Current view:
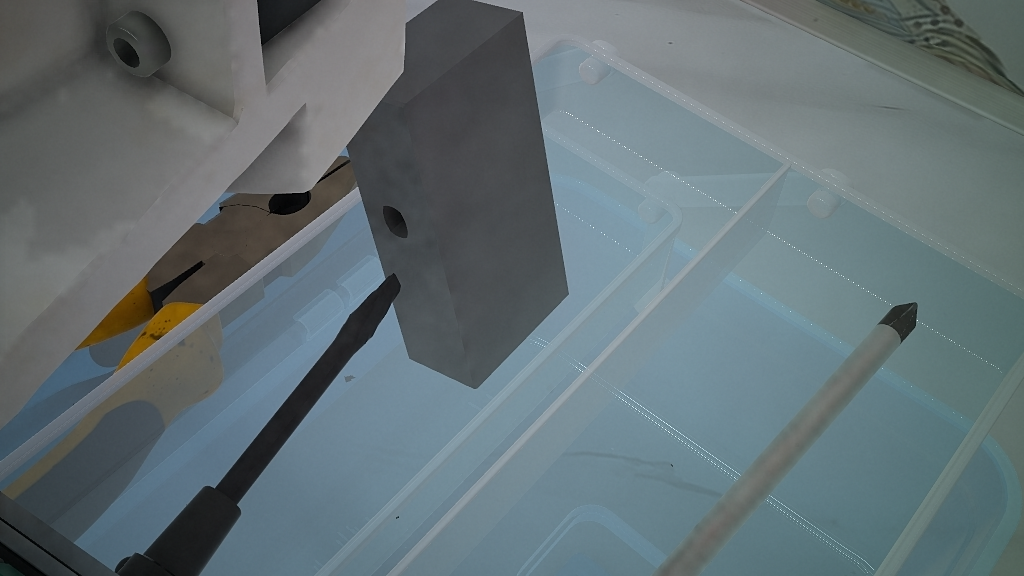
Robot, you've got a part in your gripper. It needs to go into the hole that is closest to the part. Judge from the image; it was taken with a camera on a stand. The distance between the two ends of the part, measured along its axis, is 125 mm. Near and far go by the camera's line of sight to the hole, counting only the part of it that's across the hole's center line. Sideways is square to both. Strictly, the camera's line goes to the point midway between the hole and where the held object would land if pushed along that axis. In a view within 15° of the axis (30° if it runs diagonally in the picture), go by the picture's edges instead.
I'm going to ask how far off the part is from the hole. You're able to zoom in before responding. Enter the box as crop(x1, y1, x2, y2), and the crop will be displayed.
crop(290, 130, 530, 370)
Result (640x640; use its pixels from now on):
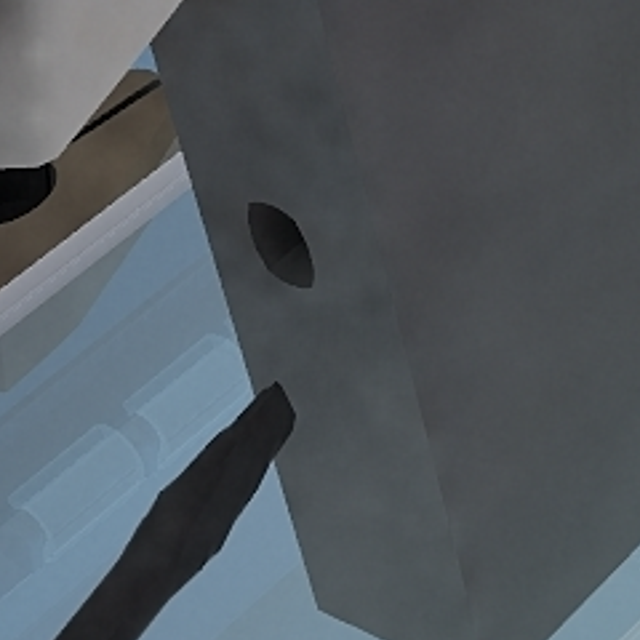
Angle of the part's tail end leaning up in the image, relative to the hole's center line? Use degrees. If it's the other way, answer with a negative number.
-9
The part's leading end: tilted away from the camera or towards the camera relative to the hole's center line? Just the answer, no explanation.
towards
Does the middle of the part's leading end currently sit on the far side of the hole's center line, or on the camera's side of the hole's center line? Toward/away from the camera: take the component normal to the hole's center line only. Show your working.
Leading end at [286, 400], hole at [280, 245]
Gap along the axis ≈ 4.7 mm
Pushed straight in, it lands at [331, 358]
Its miss has a component of 36.9 px away from the camera
Scale that way ≈ 7.44 px/mm
Offset = 36.9 / 7.44 = 5.0 mm
So: far side
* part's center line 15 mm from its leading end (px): [154, 566]
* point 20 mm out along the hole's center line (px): [72, 424]
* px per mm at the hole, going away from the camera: 7.6
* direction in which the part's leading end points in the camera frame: [0.53, -0.73, 0.44]
